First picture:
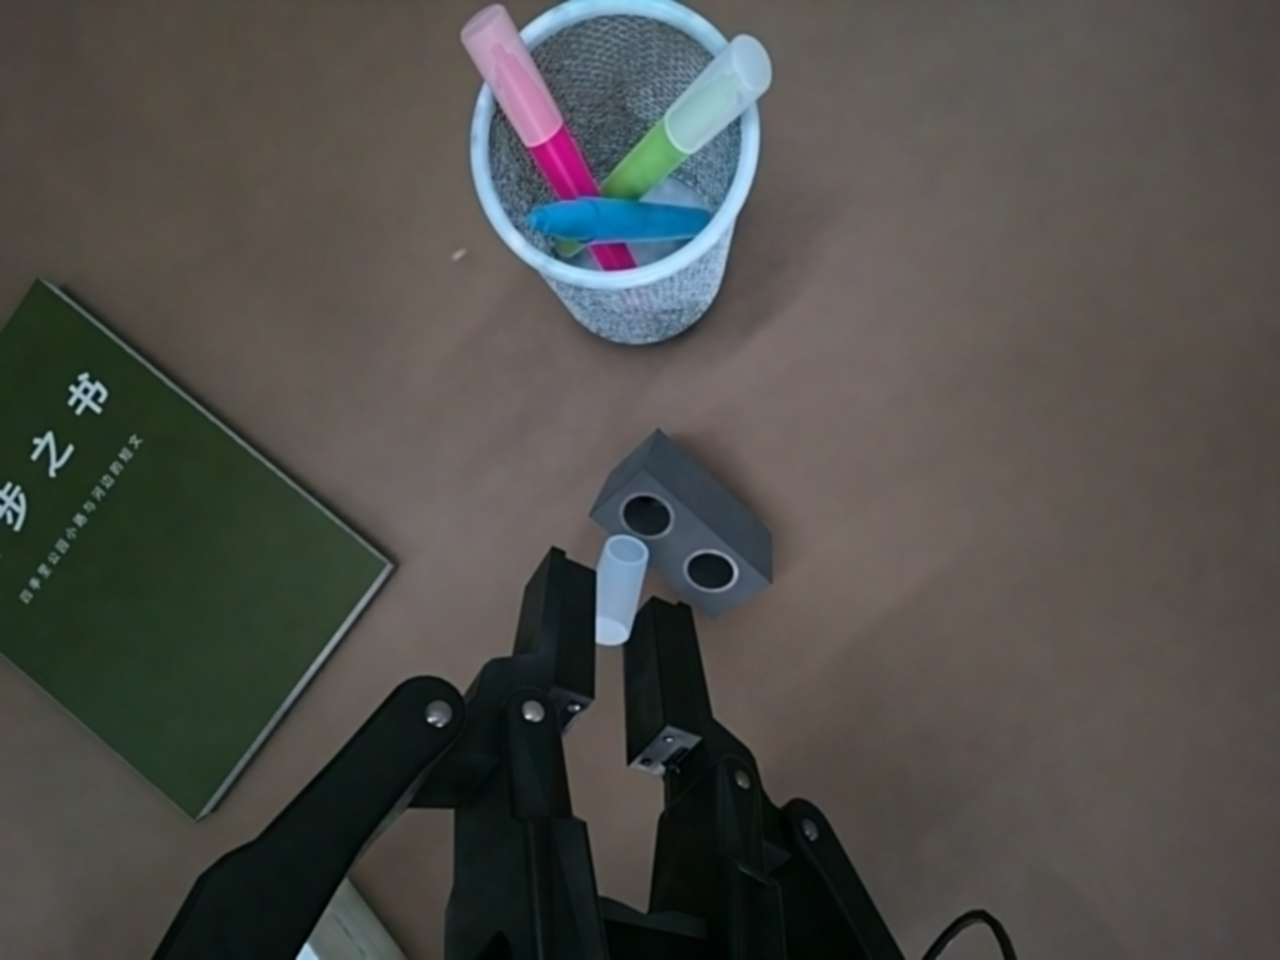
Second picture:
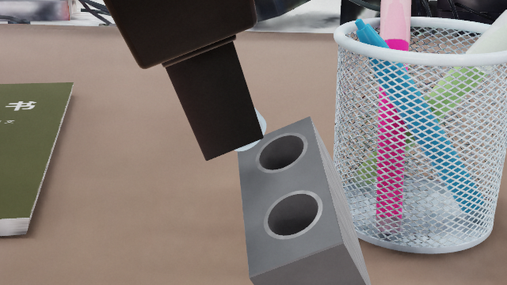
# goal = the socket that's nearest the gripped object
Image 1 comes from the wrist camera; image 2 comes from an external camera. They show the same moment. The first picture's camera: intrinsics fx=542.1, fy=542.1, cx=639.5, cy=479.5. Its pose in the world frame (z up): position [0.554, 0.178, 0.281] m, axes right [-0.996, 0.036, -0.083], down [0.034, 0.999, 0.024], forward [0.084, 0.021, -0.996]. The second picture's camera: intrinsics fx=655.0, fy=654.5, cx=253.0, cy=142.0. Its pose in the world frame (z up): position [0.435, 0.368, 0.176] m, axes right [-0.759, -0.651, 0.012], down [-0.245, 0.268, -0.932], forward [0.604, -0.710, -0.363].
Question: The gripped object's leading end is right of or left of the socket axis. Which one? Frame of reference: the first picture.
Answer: Left
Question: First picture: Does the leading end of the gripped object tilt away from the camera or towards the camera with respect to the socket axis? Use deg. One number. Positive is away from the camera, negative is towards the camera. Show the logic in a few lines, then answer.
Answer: If it were straight, the gripped object would be seen about 41° from end-on
It's seen about 51° from end-on
Its rear end leans 51 - 41 = 10° away from the camera, so its leading end points towards the camera
So: -10
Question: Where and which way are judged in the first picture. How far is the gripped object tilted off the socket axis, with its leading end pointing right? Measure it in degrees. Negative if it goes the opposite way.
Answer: -3
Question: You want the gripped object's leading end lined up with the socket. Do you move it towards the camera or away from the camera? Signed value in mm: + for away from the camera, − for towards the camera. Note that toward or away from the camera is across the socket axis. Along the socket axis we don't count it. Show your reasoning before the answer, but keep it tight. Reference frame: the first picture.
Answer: The first picture: leading end at [626, 550], socket at [646, 516]
The second picture: leading end at [247, 133], socket at [281, 152]
Let g be the gap along the axis, d the offset away from the first picture's camera, and s the offset to the right in the first picture
s ≈ -2.8 mm
In the first picture it looks 13.4 mm out along the axis: 0.59 g + 0.8 d + 0.01 s = 13.4
In the second picture it looks 11.5 mm out along the axis: 0.8 g - 0.16 d - 0.58 s = 11.5
Solving: g = 13.7 mm, d = 6.7 mm
So: -6.7
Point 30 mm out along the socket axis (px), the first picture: [628, 570]
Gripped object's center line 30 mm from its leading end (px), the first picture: [605, 624]
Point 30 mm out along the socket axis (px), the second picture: [246, 89]
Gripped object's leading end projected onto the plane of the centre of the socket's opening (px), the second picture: [263, 160]
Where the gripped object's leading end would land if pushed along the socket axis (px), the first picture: [634, 527]
